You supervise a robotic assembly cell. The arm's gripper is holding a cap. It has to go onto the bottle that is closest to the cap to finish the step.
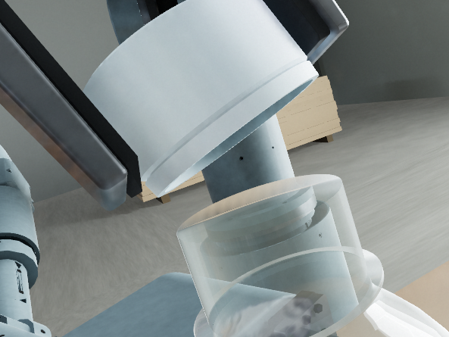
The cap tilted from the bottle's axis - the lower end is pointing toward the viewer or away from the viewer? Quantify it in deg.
9 degrees toward
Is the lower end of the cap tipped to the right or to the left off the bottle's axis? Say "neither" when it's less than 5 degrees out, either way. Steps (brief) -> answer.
Lower end at (241, 134)
20 mm back along its center line: (171, 48)
If it were straight, that would be at (207, 29)
The difference has a component of 40.9 px to the left
At about 5.69 px/mm, that's 40.9 / 5.69 = 7.2 mm
Its top leans asin(7.2 / 20) = 21° that way, so its lower end points to the right
Answer: right
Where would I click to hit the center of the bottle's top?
(261, 203)
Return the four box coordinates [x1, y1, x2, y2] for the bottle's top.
[178, 174, 342, 241]
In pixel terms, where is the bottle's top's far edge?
(256, 186)
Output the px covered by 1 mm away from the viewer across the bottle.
1.3
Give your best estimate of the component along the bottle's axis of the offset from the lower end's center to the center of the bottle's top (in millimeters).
14.1
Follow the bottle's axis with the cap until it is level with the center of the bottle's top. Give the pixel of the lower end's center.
(263, 203)
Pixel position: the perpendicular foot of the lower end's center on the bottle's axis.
(239, 135)
